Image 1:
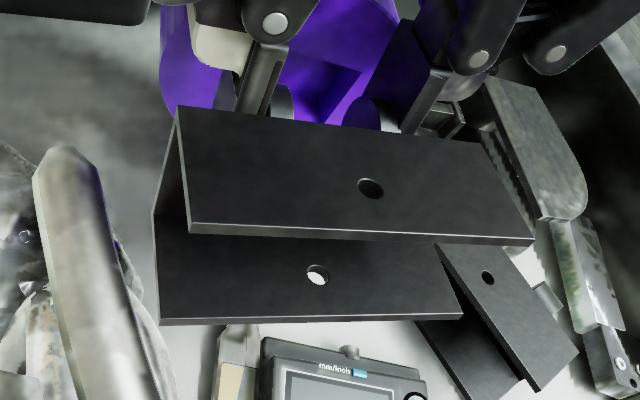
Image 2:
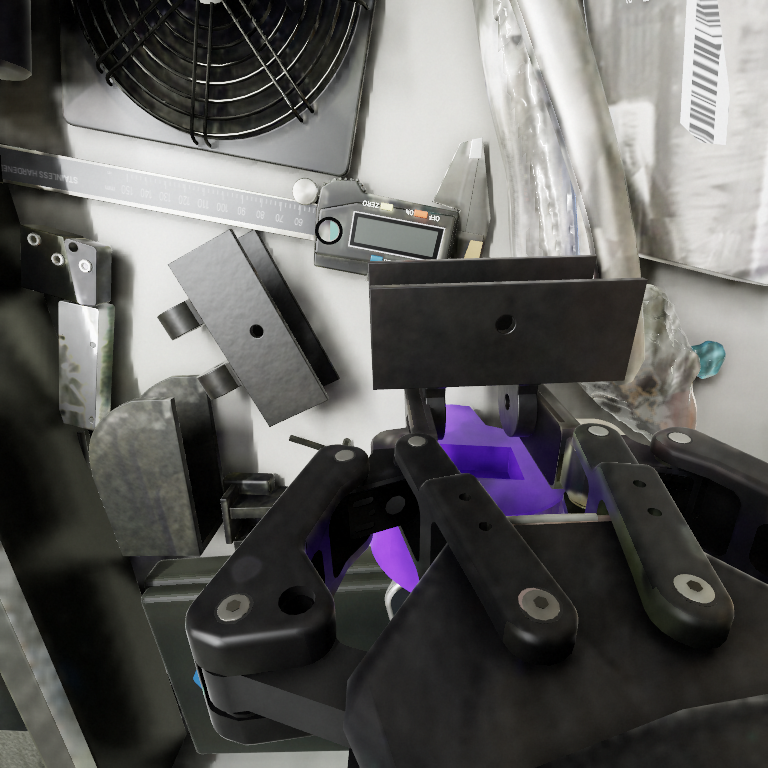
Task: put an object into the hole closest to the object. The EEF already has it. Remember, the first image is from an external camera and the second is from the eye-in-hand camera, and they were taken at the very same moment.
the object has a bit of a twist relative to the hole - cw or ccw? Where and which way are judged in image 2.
ccw
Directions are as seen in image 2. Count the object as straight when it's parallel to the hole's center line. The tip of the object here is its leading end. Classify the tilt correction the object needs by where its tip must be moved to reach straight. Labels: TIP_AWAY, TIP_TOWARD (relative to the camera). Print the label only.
TIP_TOWARD
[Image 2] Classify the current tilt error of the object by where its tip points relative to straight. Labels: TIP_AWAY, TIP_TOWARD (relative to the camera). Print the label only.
TIP_AWAY
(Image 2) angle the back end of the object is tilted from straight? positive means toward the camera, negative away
+8°
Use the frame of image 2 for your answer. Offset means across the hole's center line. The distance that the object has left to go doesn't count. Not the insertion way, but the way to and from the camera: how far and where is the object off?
8.4 mm too close to the camera
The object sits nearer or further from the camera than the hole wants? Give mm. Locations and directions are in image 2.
Nearer, 8.4 mm.
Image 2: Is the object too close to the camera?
Yes.
